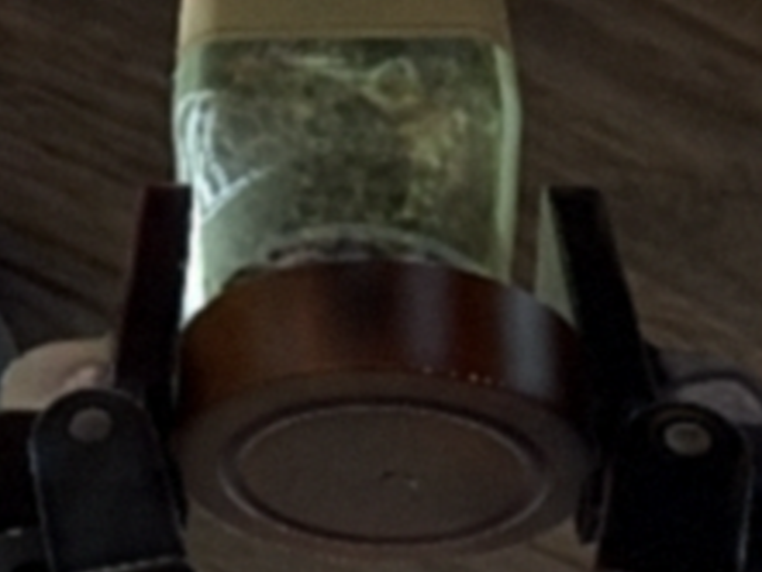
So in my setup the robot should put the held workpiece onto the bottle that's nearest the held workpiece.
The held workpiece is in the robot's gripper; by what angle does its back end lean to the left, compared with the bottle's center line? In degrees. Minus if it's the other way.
1
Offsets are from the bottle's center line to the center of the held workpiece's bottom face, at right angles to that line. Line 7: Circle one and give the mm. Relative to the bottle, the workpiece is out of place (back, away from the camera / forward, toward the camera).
Forward, toward the camera, 8 mm
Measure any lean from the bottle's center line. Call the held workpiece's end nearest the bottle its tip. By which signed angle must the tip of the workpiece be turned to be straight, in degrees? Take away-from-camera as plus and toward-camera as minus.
+10°
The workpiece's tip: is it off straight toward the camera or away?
Toward, by 10°.
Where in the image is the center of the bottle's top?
(349, 340)
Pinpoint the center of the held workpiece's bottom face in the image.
(378, 372)
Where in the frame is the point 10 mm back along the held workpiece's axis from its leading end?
(380, 457)
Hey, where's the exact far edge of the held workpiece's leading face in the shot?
(381, 468)
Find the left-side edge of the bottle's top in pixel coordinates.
(185, 341)
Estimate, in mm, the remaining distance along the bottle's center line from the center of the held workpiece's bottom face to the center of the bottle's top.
11 mm
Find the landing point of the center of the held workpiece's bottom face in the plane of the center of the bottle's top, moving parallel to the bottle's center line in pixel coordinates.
(374, 294)
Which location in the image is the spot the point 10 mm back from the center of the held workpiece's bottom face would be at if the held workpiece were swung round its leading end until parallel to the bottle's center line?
(382, 447)
